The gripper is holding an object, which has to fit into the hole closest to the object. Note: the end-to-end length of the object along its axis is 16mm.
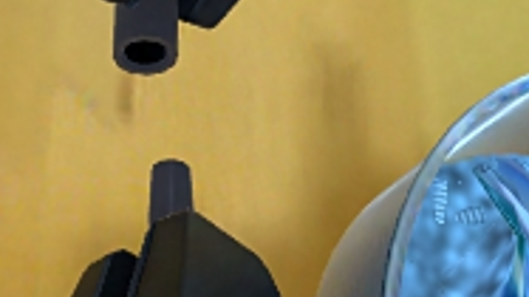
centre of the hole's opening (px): (145, 55)
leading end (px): (170, 170)
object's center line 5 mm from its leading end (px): (171, 208)
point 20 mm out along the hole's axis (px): (140, 198)
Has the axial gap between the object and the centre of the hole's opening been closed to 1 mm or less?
no
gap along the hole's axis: 16.4 mm
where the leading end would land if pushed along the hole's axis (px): (172, 55)
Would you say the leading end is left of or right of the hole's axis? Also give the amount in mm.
3.4 mm right
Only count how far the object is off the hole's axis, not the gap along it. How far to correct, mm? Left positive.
3.4 mm
